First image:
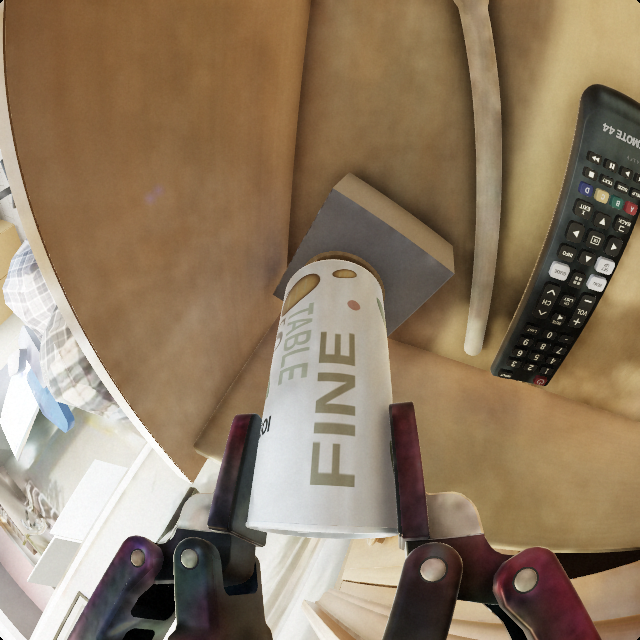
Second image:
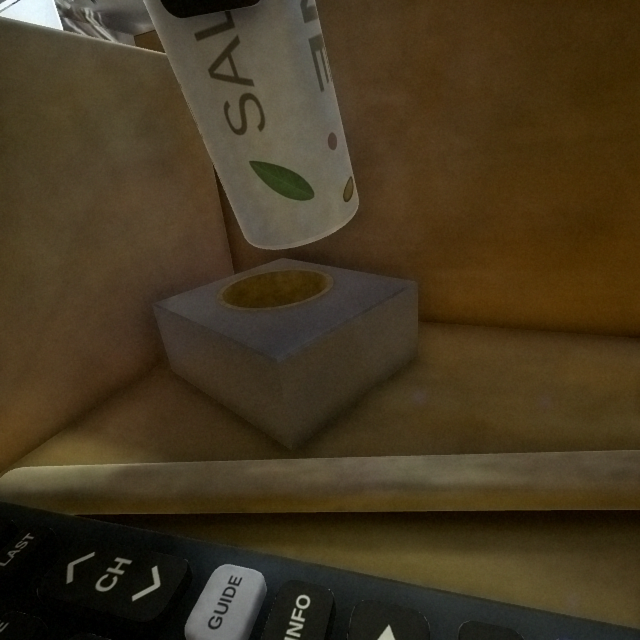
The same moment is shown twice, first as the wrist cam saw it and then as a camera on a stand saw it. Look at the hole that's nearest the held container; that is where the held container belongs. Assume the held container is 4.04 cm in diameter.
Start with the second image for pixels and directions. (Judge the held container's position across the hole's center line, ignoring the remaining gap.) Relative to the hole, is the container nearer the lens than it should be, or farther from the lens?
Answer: Nearer
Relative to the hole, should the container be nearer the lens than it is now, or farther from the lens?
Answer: Farther
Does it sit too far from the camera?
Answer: No.
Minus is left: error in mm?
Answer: 13 mm
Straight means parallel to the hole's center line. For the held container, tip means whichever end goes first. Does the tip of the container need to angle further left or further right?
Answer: Further left
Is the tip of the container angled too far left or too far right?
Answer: Too far right
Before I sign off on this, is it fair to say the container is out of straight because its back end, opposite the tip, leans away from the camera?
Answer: No
